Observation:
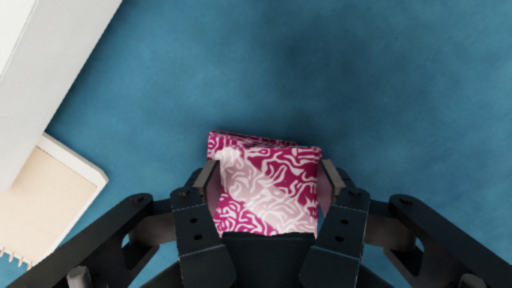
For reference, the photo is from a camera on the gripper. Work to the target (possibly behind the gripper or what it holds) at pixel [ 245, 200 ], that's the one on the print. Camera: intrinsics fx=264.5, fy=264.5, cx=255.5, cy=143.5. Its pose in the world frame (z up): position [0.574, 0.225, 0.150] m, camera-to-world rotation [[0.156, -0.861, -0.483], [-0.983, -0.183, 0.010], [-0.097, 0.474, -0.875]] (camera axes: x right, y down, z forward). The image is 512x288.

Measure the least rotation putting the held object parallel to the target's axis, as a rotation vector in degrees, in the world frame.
[0, -16, 0]

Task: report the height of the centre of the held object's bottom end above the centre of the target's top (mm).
13

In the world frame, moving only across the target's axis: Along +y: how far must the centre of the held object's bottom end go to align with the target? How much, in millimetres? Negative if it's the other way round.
17

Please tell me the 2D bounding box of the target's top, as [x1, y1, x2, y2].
[200, 135, 304, 251]

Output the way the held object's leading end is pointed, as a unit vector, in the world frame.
[-0.27, 0.00, -0.96]

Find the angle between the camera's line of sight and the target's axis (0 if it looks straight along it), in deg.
41.1

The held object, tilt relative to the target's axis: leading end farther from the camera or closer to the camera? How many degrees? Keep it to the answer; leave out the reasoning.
15.7° farther

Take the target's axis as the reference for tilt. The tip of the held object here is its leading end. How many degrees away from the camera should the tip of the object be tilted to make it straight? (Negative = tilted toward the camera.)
-15.7°

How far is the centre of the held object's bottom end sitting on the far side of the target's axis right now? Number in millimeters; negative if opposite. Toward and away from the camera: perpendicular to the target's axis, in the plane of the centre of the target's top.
-3

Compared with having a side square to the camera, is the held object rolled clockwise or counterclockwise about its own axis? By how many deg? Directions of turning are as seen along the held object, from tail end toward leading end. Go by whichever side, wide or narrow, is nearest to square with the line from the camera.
1.5° clockwise

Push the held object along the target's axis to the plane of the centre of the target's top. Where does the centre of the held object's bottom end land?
[271, 200]

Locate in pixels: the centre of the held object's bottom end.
[270, 214]

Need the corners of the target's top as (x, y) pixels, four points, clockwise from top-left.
[208, 135], [304, 152], [275, 251], [200, 236]

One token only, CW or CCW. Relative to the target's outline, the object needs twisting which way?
CW

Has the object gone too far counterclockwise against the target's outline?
Yes

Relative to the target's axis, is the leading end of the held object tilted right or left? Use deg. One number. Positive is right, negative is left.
-1.1
